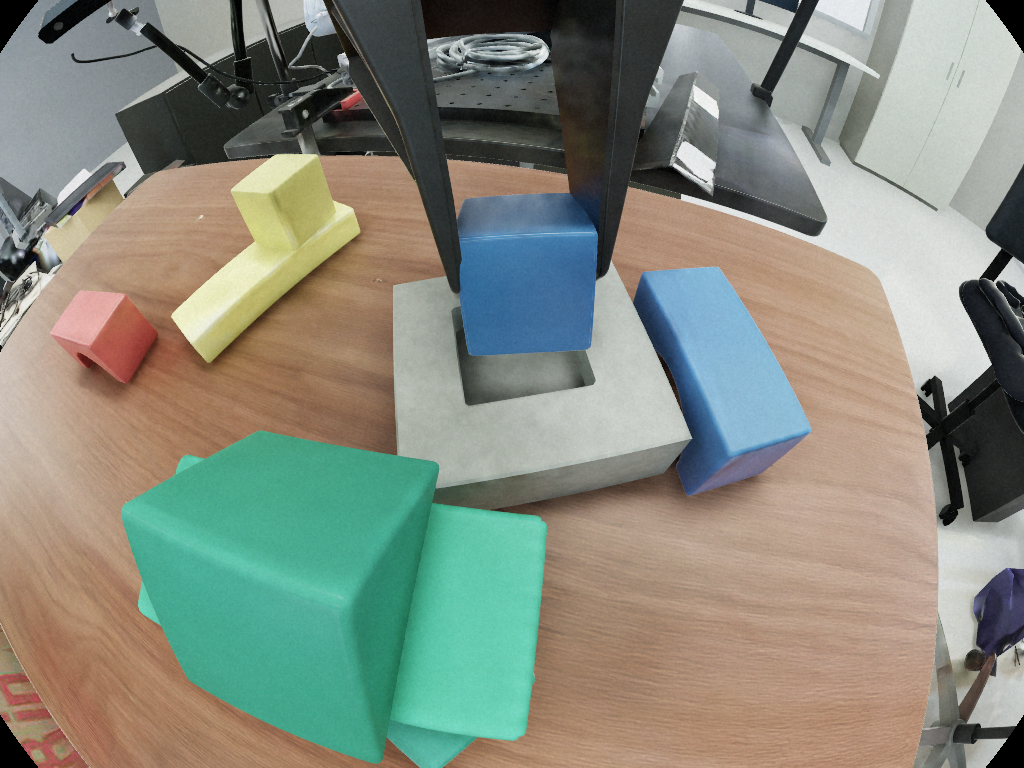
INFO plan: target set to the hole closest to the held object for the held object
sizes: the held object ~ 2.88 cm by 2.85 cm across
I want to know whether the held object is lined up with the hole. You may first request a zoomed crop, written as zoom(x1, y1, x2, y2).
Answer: zoom(400, 220, 700, 520)
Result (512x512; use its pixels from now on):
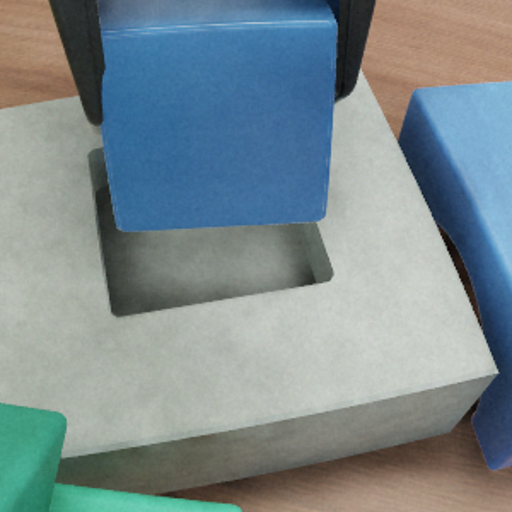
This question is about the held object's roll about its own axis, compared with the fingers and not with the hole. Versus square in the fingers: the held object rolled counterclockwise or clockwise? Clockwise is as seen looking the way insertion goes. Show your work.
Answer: Across its bottom, its midline runs from (121, 177) to (312, 167)
Square in the fingers, that would run from (121, 184) to (309, 160)
So it's rolled about 8° clockwise
Answer: Clockwise
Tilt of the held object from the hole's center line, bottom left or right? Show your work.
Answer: Bottom at (217, 171)
20 mm back along its center line: (211, 49)
If it were straight, that would be at (219, 70)
The difference has a component of 7.4 px left
At about 7.59 px/mm, that's 7.4 / 7.59 = 1.0 mm
Its rear end leans asin(1.0 / 20) = 3° that way, so its bottom points right
Answer: Right
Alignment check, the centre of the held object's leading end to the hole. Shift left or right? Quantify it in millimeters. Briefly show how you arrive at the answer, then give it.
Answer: Bottom at (217, 171), hole at (203, 209)
Gap along the axis ≈ 5.5 mm
Pushed straight in, it lands at (216, 194)
Its miss has a component of 13.4 px right
Scale that way ≈ 6.47 px/mm
Offset = 13.4 / 6.47 = 2.1 mm
Answer: Left, 2.1 mm
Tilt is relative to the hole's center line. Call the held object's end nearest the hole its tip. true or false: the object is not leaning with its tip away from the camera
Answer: true
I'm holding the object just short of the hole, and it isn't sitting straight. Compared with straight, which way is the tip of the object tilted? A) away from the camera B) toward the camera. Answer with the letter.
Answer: B
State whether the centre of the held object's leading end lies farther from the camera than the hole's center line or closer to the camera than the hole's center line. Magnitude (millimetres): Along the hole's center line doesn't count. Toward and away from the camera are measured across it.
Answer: Farther, 3.0 mm
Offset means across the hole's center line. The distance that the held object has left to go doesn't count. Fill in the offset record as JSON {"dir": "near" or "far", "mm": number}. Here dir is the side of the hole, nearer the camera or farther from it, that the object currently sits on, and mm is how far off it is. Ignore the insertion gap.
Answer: {"dir": "far", "mm": 3.0}
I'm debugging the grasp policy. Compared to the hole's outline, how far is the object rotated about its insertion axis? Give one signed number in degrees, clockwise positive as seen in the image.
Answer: 9°
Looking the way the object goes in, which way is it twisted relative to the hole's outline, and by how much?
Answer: Clockwise, 9°
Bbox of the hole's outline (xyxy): [86, 122, 336, 318]
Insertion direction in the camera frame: [0.02, 0.54, 0.84]
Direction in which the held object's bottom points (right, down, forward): [0.06, 0.74, 0.67]
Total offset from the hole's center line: 3.7 mm
